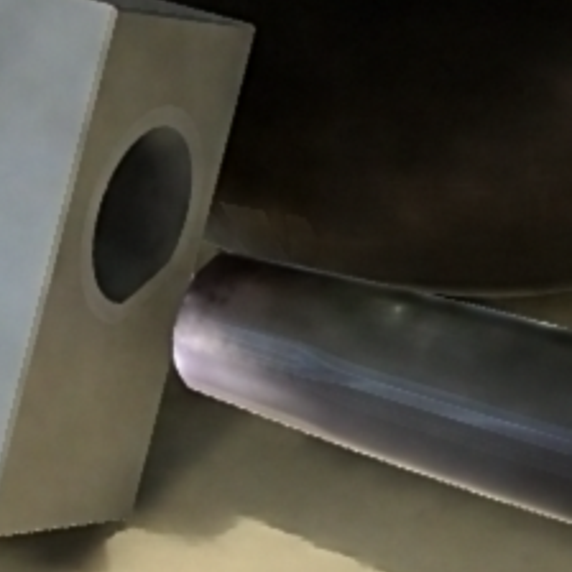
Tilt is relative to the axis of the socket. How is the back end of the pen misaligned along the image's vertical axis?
Tilted up
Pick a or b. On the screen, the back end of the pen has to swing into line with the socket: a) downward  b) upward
a
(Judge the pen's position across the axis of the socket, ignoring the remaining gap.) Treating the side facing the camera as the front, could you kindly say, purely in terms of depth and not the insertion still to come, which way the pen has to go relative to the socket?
Toward the front
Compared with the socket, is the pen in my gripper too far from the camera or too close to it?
It's too far from the camera.
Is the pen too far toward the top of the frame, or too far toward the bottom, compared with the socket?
Too far toward the bottom
